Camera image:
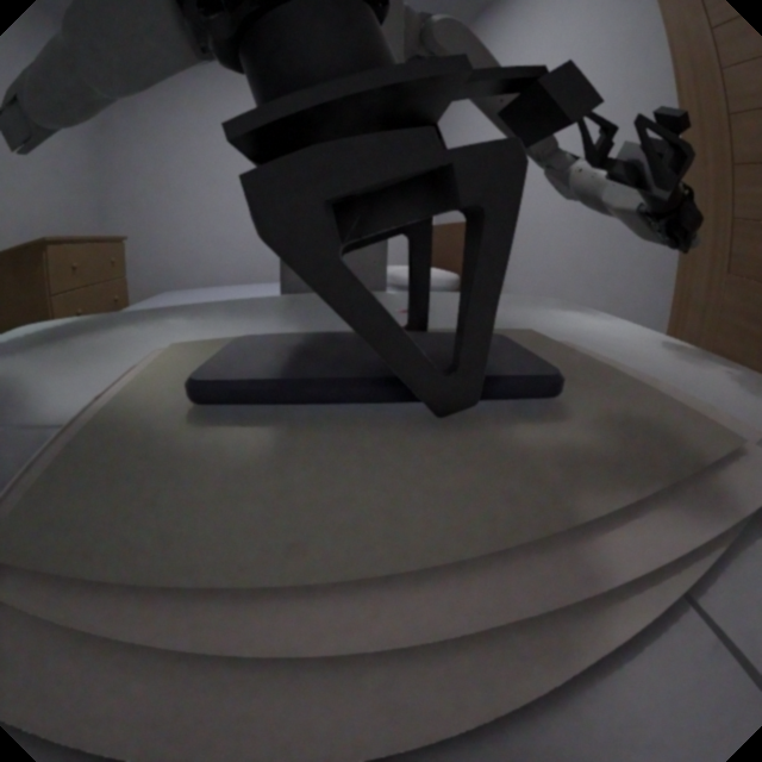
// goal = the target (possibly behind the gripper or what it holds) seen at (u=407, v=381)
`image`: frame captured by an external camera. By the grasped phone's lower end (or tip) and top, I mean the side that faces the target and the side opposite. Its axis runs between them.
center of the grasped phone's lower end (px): (376, 371)
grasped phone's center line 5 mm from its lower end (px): (376, 359)
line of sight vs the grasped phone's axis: 71.1°
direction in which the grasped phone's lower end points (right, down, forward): [-0.01, 0.94, 0.35]
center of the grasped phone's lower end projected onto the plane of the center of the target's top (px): (375, 379)
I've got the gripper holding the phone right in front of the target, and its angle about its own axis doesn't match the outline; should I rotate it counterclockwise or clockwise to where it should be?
Rotate it 8.4° counterclockwise.
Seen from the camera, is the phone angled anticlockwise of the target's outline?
No
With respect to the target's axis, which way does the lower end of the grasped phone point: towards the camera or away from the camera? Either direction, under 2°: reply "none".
none
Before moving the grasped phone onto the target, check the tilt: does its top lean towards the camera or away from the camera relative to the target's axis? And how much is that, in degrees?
away, 0.8°
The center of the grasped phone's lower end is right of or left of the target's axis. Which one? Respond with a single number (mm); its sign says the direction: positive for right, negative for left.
-12.8
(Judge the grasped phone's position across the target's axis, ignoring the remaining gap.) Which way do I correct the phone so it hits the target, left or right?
right
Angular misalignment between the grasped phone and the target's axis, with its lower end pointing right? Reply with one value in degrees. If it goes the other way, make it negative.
+0.8
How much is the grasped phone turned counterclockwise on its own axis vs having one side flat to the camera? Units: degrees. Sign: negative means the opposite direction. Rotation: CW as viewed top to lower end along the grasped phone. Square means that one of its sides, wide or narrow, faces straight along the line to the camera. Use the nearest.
+3.7
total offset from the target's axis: 12.8 mm
